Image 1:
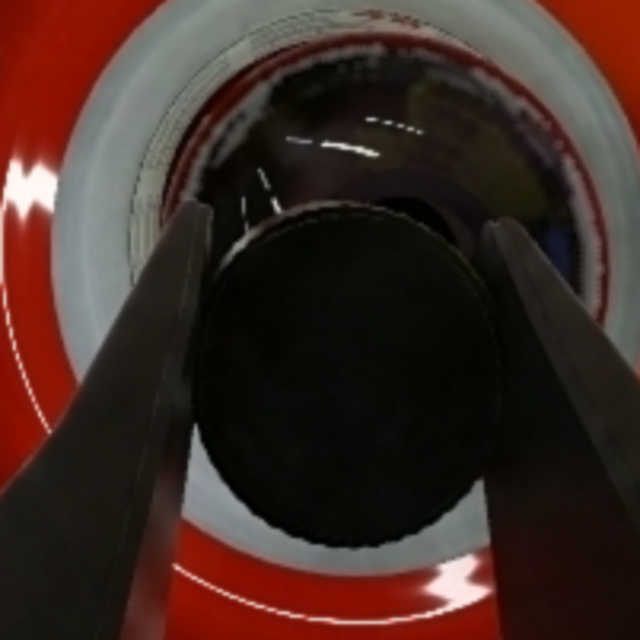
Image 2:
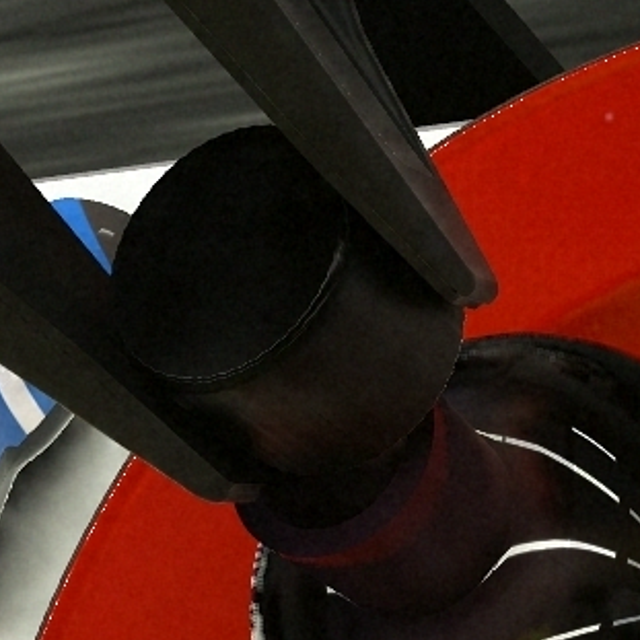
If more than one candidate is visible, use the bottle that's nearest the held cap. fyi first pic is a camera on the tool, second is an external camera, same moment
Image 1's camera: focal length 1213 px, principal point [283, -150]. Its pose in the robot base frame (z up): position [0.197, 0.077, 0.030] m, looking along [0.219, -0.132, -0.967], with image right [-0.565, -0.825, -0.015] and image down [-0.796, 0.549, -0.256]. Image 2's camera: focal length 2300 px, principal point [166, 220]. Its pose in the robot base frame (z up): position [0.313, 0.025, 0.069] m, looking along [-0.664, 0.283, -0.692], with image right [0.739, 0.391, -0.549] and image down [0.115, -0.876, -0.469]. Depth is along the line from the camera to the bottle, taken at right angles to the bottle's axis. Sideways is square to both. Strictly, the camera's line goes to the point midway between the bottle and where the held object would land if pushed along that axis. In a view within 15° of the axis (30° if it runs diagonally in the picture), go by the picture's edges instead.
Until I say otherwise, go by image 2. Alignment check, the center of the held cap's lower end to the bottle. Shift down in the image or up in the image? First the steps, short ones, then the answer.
Leading end at [341, 343], bottle at [329, 447]
Gap along the axis ≈ 3.9 mm
Pushed straight on, it lands at [361, 360]
Its miss has a component of 87.0 px up in the image
Scale that way ≈ 10.52 px/mm
Offset = 87.0 / 10.52 = 8.3 mm
Answer: Down
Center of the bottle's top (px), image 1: [405, 281]
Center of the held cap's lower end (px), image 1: [334, 343]
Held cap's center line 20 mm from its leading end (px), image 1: [352, 369]
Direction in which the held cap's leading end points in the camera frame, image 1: [-0.03, 0.29, 0.96]
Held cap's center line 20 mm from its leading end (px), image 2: [224, 256]
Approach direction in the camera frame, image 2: [0.55, 0.47, 0.69]
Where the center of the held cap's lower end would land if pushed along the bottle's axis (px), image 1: [333, 338]
